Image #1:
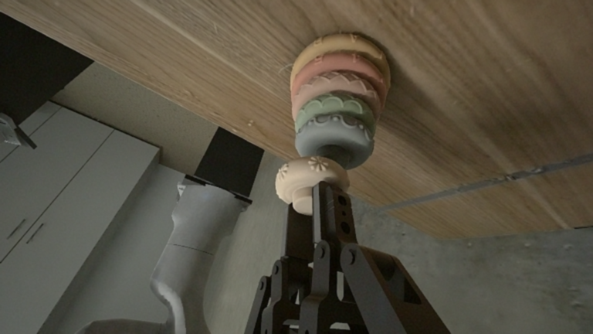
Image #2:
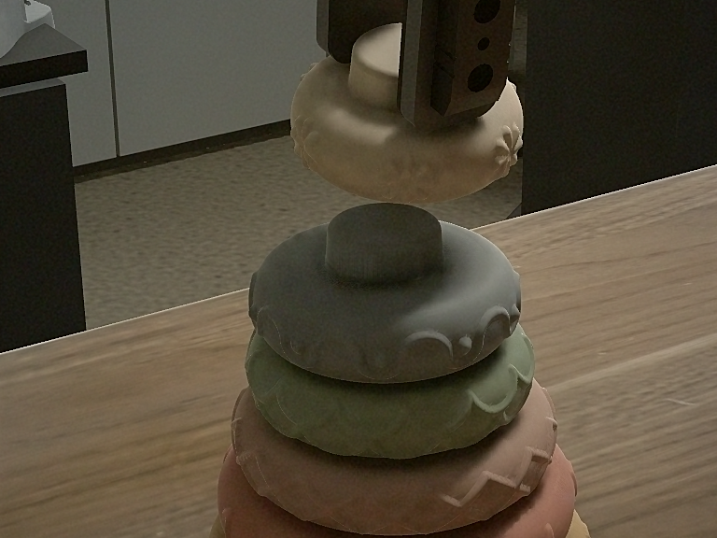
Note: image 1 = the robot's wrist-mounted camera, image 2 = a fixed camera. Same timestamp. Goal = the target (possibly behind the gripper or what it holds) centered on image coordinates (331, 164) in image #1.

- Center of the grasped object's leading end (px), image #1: (311, 175)
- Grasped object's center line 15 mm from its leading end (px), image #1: (311, 192)
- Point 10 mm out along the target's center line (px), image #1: (329, 175)
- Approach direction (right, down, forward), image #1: [0.19, -0.83, 0.52]
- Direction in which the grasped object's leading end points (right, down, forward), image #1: [0.04, -0.78, 0.62]
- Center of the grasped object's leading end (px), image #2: (404, 151)
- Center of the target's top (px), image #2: (384, 222)
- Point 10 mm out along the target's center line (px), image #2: (384, 181)
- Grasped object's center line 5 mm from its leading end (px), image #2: (405, 132)
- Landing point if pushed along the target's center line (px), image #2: (404, 200)
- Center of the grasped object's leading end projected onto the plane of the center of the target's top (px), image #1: (313, 162)

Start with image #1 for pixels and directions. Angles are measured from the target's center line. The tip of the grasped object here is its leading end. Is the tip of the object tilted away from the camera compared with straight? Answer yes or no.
yes

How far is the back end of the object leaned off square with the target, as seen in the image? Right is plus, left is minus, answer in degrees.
9°

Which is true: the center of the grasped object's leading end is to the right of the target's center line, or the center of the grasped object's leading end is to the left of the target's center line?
Left

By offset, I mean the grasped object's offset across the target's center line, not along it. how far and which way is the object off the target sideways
13.1 mm left

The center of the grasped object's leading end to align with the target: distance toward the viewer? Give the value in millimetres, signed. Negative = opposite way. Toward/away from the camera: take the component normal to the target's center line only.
0.6
